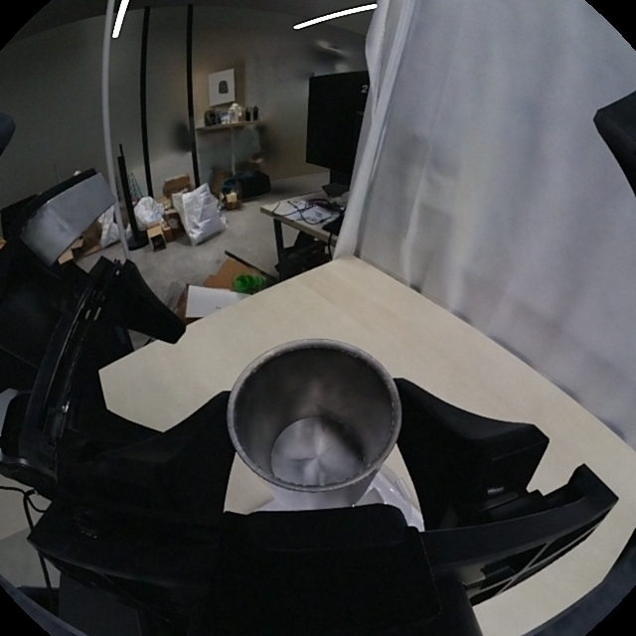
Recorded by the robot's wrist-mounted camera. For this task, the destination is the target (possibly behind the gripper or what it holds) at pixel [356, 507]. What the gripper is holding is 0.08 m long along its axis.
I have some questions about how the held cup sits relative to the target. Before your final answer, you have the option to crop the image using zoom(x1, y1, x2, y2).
zoom(140, 280, 480, 620)
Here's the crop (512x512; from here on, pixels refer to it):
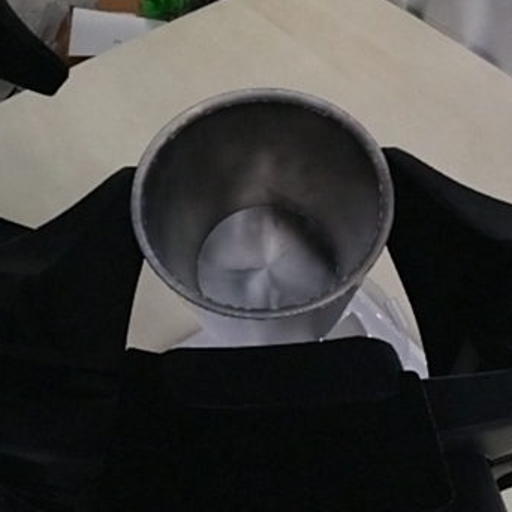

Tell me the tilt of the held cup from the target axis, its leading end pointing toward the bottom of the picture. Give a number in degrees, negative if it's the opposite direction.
-3

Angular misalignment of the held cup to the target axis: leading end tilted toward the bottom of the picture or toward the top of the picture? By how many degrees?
3° up

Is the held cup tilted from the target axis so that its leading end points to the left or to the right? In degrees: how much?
3° right

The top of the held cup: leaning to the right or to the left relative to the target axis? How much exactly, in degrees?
3° left

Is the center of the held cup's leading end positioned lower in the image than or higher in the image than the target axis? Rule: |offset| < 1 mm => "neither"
Higher

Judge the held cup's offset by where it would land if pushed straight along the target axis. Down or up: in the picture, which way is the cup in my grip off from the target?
up

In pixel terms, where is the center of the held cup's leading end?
(268, 276)

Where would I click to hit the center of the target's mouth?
(326, 342)

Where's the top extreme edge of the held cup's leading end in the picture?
(267, 204)

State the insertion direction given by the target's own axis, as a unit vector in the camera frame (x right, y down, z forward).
[-0.03, 0.75, 0.66]

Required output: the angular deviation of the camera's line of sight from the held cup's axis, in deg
17

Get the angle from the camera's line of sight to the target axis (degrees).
14

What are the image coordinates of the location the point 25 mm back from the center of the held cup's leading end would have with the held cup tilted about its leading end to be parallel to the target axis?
(270, 254)

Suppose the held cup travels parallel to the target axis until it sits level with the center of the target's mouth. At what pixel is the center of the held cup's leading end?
(265, 299)

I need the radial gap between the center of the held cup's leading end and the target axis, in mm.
36
